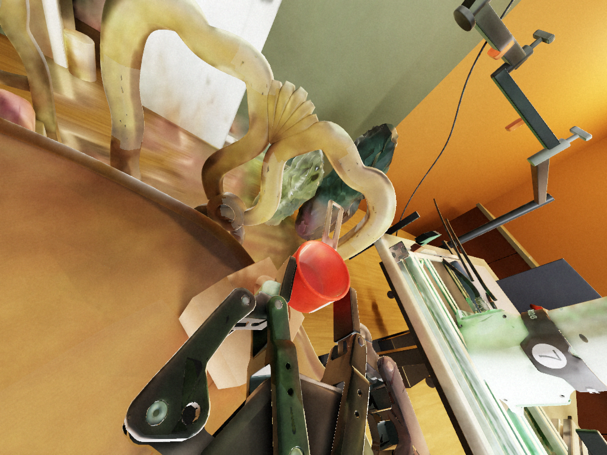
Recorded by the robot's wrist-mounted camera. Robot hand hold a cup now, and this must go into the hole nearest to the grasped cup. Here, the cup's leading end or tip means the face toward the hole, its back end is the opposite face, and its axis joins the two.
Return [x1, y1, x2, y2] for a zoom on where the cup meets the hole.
[250, 250, 370, 370]
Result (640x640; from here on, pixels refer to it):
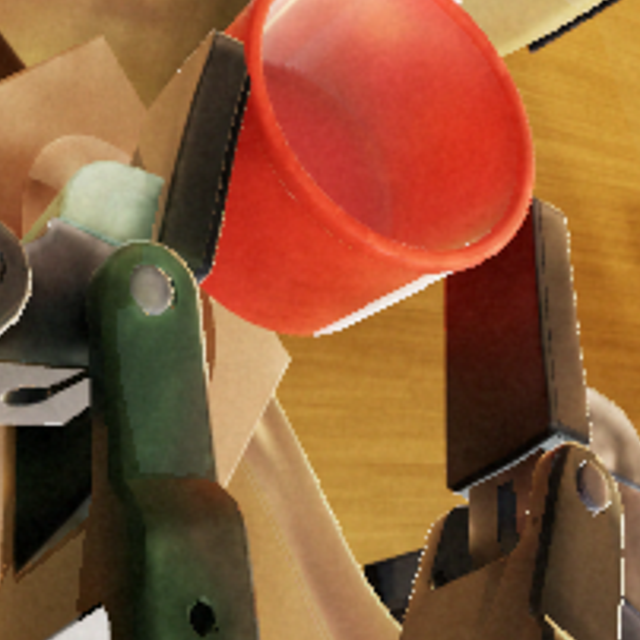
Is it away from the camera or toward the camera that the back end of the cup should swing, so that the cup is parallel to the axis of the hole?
Away
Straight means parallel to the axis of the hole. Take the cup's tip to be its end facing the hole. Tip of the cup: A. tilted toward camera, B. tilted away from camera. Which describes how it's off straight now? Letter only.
B
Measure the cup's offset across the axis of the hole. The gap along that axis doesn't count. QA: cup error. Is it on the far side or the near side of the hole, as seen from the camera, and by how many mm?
Far side, 6 mm
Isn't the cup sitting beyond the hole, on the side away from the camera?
Yes
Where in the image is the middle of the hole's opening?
(126,271)
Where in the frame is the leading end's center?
(278,186)
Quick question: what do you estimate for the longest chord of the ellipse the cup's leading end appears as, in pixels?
298
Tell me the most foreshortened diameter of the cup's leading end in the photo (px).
229
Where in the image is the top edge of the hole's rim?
(64,136)
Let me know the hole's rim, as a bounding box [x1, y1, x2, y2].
[22, 135, 215, 427]
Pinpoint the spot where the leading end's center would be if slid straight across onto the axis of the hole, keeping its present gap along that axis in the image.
(266,195)
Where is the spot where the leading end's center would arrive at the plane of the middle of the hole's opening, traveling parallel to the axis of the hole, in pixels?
(141,260)
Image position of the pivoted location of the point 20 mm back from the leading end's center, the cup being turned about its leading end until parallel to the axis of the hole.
(377,132)
